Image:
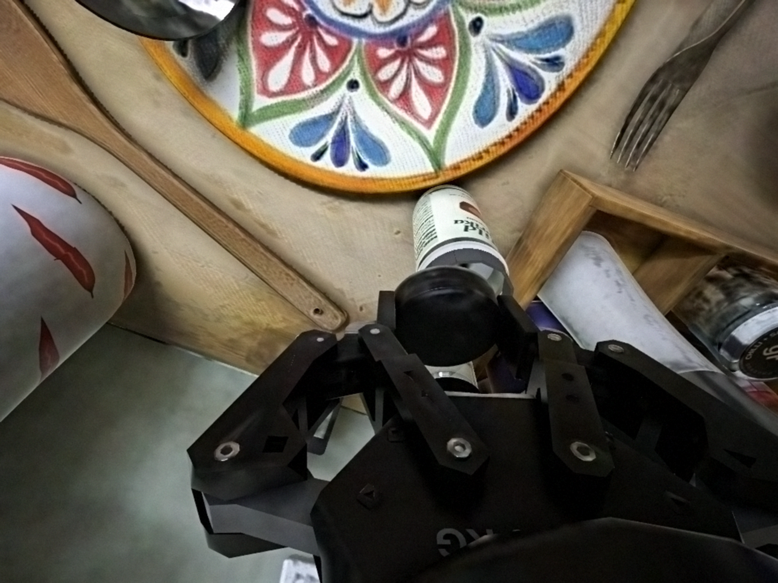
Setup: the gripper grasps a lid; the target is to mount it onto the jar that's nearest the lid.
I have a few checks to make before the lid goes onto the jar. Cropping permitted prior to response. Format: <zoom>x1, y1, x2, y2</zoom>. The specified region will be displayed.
<zoom>360, 200, 600, 440</zoom>
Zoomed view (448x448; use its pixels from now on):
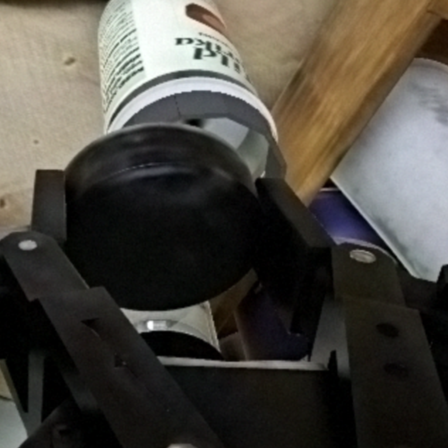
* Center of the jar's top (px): [198, 187]
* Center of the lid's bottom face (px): [153, 202]
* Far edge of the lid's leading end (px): [169, 267]
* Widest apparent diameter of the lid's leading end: 199 px
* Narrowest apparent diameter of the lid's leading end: 147 px
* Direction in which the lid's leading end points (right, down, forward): [0.01, -0.62, 0.78]
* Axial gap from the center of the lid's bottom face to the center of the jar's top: 2.5 mm
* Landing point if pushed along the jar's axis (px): [152, 196]
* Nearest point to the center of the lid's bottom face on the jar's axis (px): [199, 192]
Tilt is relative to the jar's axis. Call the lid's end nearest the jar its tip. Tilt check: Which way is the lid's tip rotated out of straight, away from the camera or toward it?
The tip is rotated 4° toward the camera.
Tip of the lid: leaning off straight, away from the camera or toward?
Toward
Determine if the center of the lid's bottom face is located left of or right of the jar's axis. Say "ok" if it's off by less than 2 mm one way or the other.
Left
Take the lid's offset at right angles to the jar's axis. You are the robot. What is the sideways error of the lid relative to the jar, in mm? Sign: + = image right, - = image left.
-12.1 mm
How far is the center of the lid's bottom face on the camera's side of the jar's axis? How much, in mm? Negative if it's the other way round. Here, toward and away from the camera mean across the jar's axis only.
-0.1
